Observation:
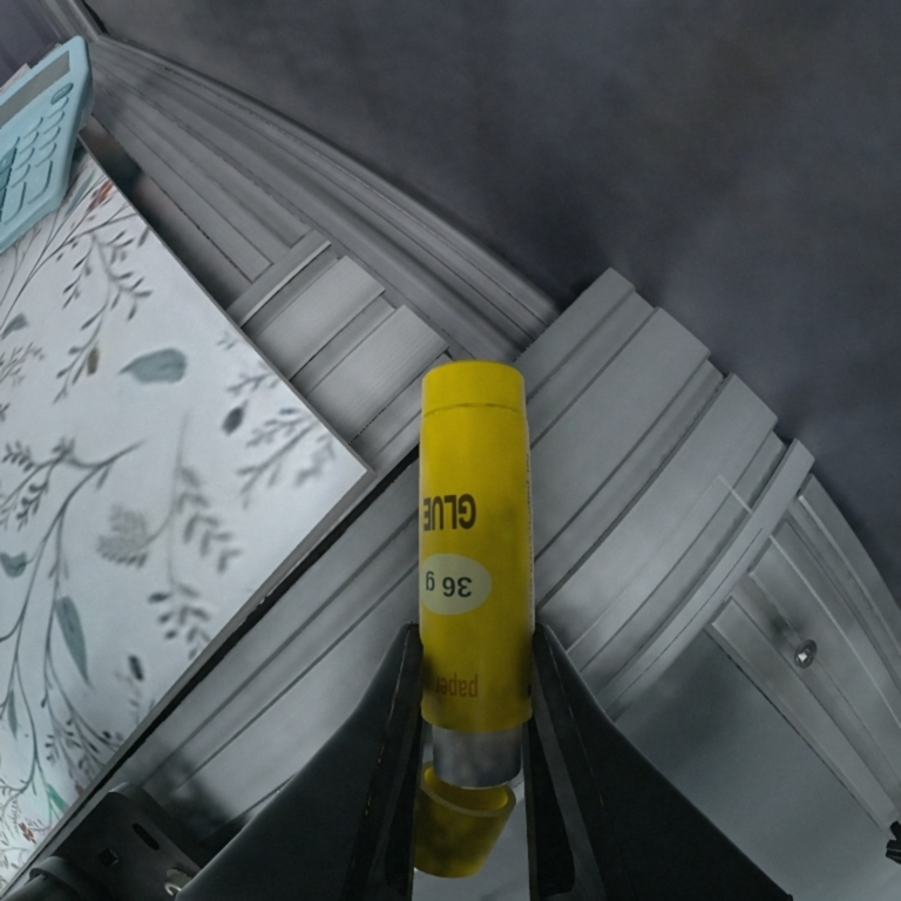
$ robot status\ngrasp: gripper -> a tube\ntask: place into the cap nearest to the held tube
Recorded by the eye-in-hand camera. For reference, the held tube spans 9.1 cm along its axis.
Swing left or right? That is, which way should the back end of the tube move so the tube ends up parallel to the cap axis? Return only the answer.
Right
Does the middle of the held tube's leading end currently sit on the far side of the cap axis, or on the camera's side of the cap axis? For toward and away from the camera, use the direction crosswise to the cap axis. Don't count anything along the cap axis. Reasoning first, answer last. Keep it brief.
Leading end at (476, 771), cap at (466, 786)
Gap along the axis ≈ 7.9 mm
Pushed straight in, it lands at (465, 797)
Its miss has a component of 10.5 px towards the camera
Scale that way ≈ 1.96 px/mm
Offset = 10.5 / 1.96 = 5.4 mm
Answer: Camera's side
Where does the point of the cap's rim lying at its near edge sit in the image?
(457, 806)
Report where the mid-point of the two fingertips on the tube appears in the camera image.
(476, 646)
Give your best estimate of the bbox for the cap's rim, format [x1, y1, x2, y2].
[424, 764, 507, 811]
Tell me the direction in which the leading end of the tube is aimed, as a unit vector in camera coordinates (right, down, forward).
[0.01, 0.97, -0.24]
